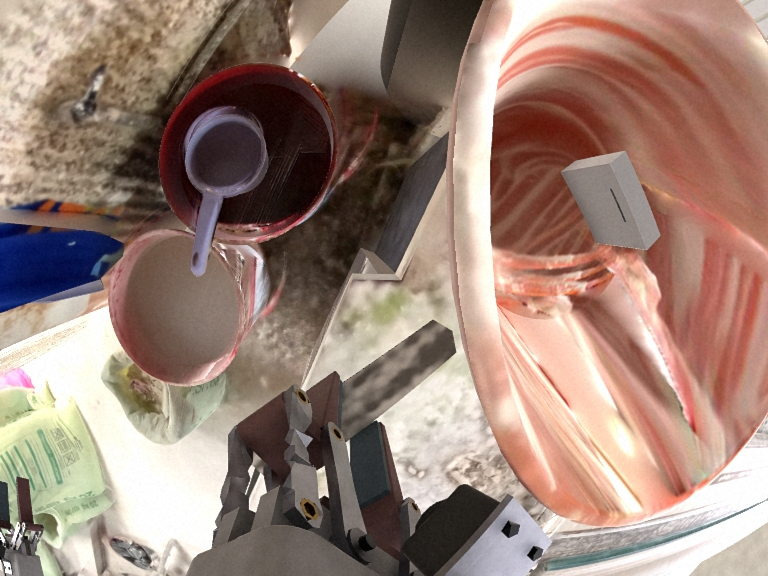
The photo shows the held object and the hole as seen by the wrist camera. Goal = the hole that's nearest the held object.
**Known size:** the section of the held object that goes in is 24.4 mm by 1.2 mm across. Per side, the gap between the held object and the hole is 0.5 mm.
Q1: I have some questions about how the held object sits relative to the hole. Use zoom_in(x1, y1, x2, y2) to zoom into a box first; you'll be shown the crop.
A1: zoom_in(300, 110, 680, 490)
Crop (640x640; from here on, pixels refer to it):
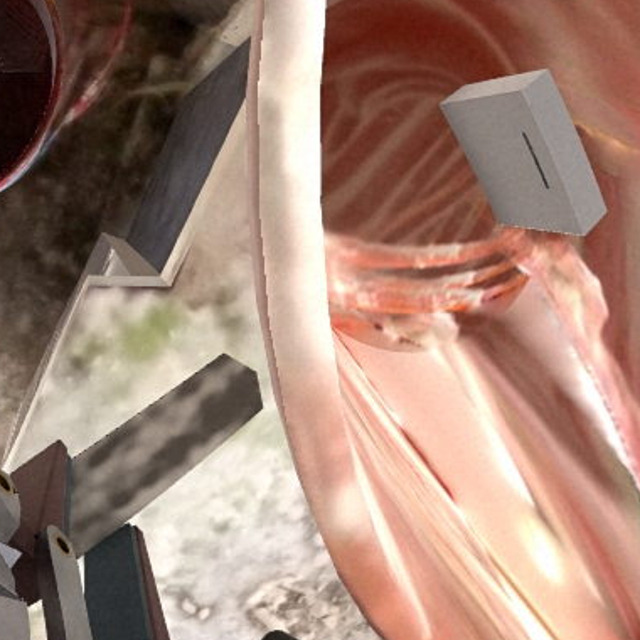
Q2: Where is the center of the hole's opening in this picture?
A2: [536, 161]
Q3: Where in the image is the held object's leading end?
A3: [256, 371]
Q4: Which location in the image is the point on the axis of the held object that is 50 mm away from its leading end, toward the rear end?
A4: [134, 465]
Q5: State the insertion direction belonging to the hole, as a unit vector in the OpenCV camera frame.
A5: [0.80, -0.59, -0.02]
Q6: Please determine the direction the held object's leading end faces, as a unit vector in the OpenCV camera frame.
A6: [0.79, -0.60, 0.07]
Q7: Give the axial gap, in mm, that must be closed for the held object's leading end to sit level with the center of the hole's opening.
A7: 137.0 mm
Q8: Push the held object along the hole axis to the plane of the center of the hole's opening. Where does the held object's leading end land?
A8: [528, 147]
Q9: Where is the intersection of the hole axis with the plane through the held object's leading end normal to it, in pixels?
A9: [266, 385]
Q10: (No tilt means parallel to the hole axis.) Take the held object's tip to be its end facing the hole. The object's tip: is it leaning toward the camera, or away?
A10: away
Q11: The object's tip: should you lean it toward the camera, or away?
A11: toward
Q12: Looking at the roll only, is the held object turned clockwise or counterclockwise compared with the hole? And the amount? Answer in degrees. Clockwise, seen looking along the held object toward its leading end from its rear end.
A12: counterclockwise, 1.2 degrees
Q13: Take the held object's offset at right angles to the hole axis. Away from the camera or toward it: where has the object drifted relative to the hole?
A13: Toward it
